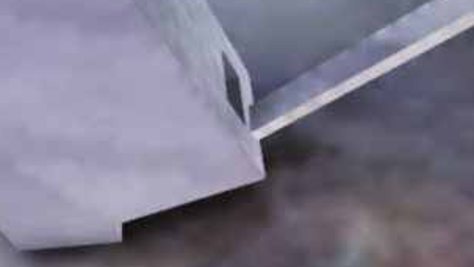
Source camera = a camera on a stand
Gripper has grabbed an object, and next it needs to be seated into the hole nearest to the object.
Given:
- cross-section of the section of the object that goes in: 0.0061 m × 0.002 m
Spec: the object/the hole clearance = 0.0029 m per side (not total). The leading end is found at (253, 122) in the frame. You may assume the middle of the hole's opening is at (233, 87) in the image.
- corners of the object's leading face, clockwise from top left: (248, 106), (255, 113), (257, 140), (250, 133)
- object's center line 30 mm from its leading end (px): (446, 18)
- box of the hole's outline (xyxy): [221, 47, 246, 127]
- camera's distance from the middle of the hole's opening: 8.0 cm
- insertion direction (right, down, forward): [-0.91, 0.30, 0.28]
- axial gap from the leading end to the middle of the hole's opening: 3 mm
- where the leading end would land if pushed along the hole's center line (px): (237, 128)
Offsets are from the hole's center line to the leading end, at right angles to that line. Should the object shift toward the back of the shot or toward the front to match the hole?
Toward the back
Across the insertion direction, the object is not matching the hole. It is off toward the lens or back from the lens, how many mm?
Toward the lens, 7 mm.
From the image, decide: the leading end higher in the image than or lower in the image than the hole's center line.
lower
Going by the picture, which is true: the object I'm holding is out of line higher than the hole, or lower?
lower
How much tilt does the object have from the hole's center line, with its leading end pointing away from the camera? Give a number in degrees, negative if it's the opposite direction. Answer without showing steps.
10
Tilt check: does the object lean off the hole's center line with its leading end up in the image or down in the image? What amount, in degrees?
down, 9 degrees
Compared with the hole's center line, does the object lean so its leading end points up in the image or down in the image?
down
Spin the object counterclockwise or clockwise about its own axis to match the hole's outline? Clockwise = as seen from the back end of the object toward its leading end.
counterclockwise
